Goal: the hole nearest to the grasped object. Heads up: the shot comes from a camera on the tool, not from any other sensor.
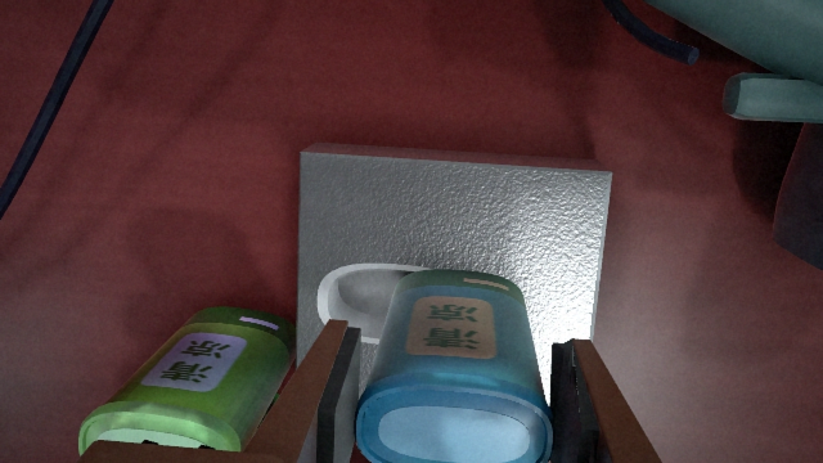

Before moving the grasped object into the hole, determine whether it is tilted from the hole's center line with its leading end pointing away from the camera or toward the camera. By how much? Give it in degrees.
toward, 1°
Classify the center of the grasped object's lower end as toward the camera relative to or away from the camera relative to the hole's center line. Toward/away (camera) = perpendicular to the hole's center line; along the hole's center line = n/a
toward
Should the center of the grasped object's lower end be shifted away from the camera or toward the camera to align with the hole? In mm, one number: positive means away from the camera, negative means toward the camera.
4
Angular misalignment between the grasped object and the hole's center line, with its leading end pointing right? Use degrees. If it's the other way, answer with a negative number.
0
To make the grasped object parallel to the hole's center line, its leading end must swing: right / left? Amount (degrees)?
0°
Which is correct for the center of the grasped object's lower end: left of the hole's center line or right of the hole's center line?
right
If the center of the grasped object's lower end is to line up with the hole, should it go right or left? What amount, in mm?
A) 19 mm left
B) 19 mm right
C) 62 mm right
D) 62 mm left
A
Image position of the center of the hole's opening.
(393, 305)
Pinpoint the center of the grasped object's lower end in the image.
(458, 303)
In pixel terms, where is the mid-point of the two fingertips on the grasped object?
(454, 387)
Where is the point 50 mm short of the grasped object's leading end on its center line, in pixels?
(455, 376)
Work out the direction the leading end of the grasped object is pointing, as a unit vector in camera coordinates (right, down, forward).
[0.07, -0.25, 0.97]
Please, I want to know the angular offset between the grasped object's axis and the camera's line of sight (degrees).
20°
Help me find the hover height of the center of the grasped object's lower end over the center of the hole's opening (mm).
2 mm
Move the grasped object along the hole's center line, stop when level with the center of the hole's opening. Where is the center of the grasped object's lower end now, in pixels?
(458, 301)
